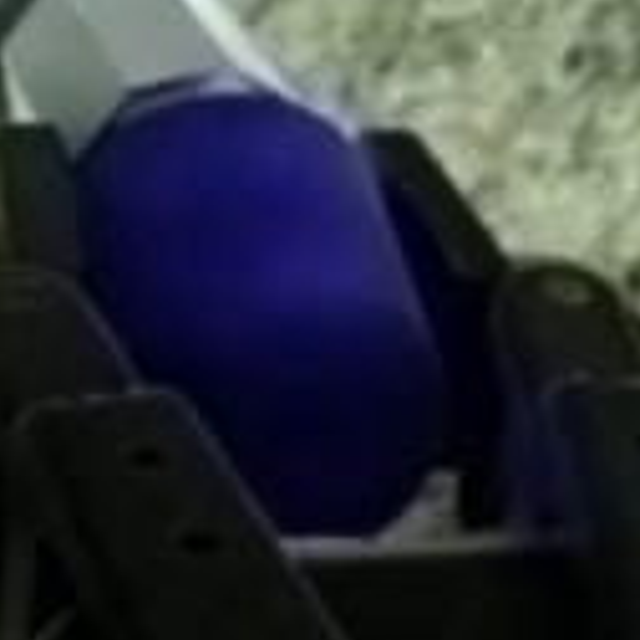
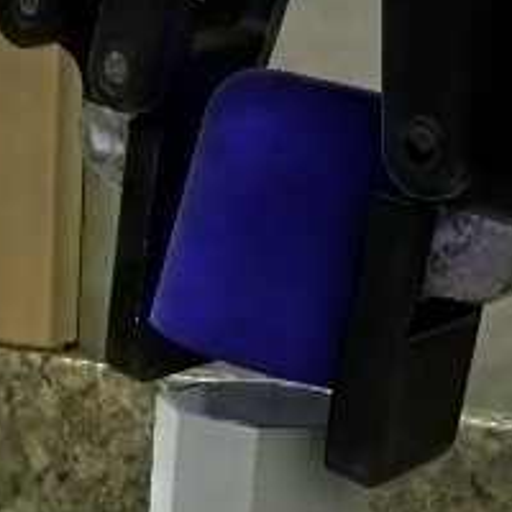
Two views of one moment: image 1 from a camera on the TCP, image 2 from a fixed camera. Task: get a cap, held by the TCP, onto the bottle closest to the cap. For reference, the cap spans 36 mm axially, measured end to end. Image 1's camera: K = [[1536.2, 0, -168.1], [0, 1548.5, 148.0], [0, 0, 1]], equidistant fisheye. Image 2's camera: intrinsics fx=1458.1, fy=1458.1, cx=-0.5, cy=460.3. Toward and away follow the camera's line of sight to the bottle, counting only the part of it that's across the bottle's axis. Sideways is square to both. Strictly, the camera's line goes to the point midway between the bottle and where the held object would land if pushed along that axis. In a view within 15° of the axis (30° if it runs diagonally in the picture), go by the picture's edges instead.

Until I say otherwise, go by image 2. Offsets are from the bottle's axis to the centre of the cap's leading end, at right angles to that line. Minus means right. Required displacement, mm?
0.8 mm
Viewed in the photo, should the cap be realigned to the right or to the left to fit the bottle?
Left
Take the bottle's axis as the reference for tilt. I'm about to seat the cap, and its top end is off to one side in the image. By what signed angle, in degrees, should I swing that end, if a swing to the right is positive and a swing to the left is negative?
-11°
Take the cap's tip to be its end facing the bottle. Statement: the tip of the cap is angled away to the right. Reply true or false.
false
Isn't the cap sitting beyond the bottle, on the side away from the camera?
Yes
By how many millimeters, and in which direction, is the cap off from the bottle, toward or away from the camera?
1.5 mm away from the camera
